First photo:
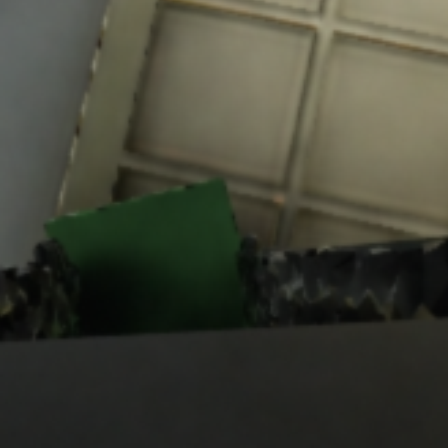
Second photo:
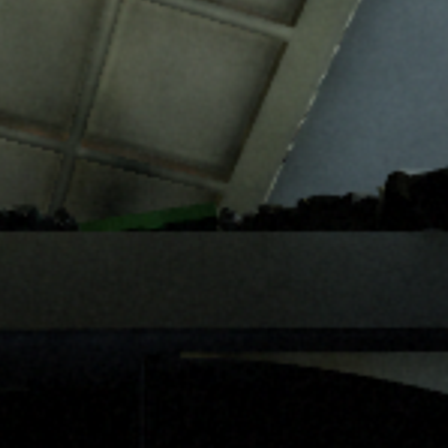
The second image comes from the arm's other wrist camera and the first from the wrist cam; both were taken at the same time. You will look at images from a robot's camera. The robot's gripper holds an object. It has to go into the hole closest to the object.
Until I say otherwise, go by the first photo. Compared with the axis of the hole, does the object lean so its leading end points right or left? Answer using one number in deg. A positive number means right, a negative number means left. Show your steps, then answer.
Leading end at (156, 288)
10 mm back along its center line: (155, 301)
If it were straight, that would be at (155, 300)
The difference has a component of 0.3 px right
At about 7.78 px/mm, that's 0.3 / 7.78 = 0.0 mm
Its back end leans asin(0.0 / 10) = 0° that way
Final answer: 0
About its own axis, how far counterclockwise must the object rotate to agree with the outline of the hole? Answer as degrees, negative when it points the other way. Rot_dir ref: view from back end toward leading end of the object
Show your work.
Across its leading end, its midline runs from (69, 309) to (245, 266)
Matched to the hole, that would run from (69, 265) to (246, 310)
So it's rolled about 27° counterclockwise
Final answer: -27
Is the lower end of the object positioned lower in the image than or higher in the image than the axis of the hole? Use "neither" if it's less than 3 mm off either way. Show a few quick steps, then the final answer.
Leading end at (156, 288), hole at (180, 267)
Gap along the axis ≈ 13.1 mm
Pushed straight in, it lands at (158, 275)
Its miss has a component of 8.1 px down in the image
Scale that way ≈ 6.44 px/mm
Offset = 8.1 / 6.44 = 1.3 mm
Final answer: neither
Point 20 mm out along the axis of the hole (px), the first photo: (182, 286)
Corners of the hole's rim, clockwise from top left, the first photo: (117, 162), (283, 202), (247, 378), (77, 332)
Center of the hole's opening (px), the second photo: (130, 236)
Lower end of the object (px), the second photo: (150, 275)
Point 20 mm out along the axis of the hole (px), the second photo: (128, 308)
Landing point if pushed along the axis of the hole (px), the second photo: (149, 232)
